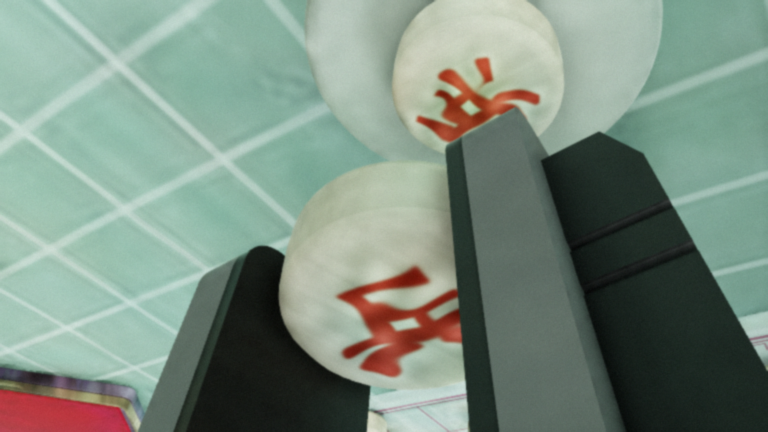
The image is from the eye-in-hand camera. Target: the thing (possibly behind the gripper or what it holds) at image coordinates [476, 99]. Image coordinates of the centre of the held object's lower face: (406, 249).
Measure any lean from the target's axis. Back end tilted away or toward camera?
toward
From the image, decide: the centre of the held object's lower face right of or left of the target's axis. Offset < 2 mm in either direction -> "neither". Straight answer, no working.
left
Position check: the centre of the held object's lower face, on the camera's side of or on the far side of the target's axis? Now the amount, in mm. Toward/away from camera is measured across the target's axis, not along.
camera's side, 2.5 mm
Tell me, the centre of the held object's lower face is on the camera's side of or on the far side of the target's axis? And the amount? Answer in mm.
camera's side, 2.5 mm
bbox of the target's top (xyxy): [391, 21, 563, 162]
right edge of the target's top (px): (563, 103)
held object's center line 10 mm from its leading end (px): (405, 319)
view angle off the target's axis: 36°
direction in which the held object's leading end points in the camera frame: [0.04, -0.63, 0.78]
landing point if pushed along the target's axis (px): (425, 83)
